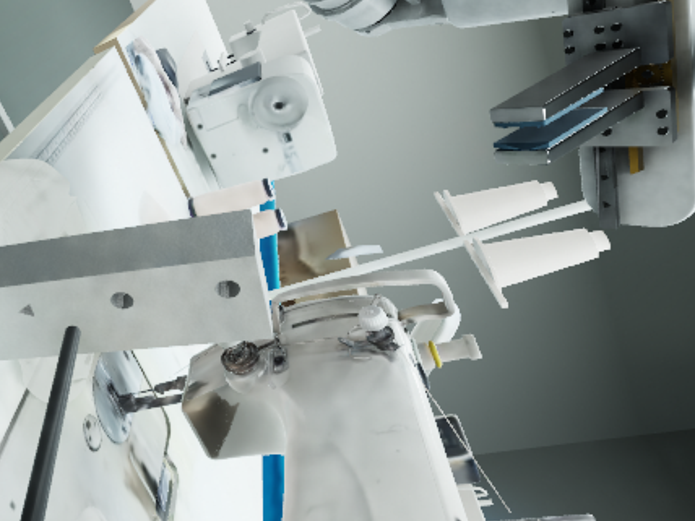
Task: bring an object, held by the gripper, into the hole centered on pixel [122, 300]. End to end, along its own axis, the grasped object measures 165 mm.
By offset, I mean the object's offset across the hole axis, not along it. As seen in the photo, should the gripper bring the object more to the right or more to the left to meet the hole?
It should bring it more to the right.

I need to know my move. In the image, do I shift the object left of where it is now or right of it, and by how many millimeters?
Right of it, 18.8 mm

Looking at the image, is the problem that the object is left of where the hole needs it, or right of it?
It's left of it.

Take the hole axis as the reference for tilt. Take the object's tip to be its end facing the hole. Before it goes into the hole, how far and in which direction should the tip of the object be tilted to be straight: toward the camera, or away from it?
13° toward the camera

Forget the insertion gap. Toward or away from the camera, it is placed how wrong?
Too far away from the camera

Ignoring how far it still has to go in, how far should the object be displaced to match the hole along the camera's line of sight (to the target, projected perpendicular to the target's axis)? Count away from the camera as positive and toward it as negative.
-2.6 mm

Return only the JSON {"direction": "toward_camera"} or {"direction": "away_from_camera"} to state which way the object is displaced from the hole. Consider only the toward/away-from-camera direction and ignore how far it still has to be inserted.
{"direction": "away_from_camera"}
